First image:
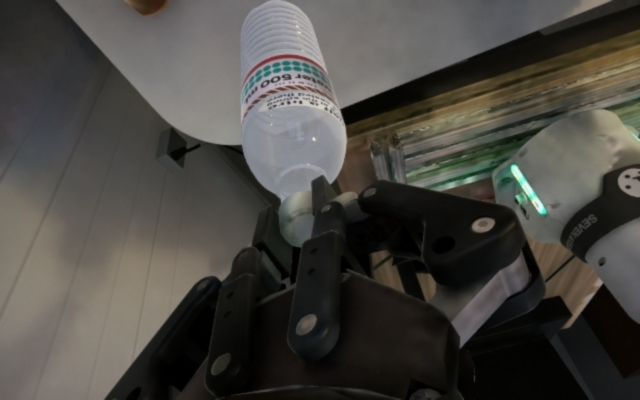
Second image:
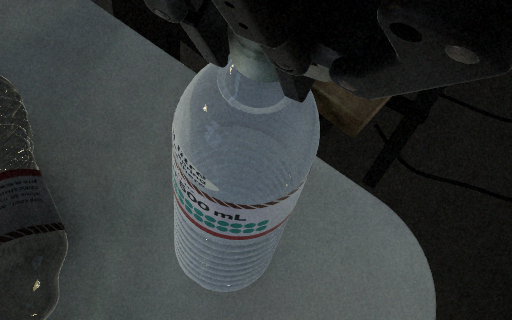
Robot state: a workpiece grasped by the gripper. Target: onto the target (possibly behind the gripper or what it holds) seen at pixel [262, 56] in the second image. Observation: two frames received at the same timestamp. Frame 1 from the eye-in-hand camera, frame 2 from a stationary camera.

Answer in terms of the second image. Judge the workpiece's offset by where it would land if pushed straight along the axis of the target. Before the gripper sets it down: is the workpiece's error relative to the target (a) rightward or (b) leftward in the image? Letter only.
a
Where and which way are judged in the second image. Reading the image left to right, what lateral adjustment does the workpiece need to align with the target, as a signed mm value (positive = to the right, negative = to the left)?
-1.7 mm
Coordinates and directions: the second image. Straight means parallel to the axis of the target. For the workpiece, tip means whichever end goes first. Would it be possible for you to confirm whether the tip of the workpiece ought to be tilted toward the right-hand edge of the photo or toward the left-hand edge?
It ought to be tilted toward the left-hand edge.
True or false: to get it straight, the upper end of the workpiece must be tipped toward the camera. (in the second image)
False
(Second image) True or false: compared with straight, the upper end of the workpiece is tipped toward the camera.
True
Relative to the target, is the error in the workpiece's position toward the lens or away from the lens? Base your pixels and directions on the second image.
Away from the lens
